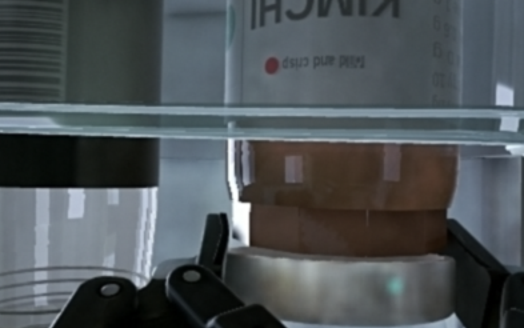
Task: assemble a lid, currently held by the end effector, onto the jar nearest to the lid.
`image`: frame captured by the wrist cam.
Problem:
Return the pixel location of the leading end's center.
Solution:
(331, 252)

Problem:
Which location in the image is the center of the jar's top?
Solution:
(335, 239)

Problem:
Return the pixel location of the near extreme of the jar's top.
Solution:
(335, 256)

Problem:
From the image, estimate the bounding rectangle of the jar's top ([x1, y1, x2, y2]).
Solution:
[234, 227, 444, 257]

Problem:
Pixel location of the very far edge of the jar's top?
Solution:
(334, 228)

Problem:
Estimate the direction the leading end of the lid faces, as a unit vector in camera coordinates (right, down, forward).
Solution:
[0.03, -0.99, 0.12]

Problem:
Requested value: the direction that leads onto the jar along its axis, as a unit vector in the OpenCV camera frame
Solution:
[0.02, -1.00, 0.03]

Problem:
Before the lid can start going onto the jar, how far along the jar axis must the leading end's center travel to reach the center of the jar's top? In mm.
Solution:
4.2 mm

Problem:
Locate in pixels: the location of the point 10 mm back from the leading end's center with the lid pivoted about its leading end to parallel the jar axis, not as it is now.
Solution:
(331, 282)

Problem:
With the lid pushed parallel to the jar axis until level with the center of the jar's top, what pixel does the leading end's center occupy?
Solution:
(332, 239)

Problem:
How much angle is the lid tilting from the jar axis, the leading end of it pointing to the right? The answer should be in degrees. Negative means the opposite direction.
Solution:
-1

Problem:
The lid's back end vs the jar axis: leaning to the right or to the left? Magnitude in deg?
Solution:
1° right

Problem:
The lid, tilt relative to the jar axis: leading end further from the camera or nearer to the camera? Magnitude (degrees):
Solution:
5° further

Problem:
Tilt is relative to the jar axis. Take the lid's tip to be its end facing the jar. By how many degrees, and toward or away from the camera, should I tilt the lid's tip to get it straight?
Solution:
5 degrees, toward the camera.

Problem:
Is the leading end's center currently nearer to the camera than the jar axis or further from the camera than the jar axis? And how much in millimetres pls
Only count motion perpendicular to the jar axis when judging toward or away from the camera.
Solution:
Can't tell exactly from this view: probably between 8.0 mm nearer and 6.0 mm further. I'd look again from closer, or from another side.
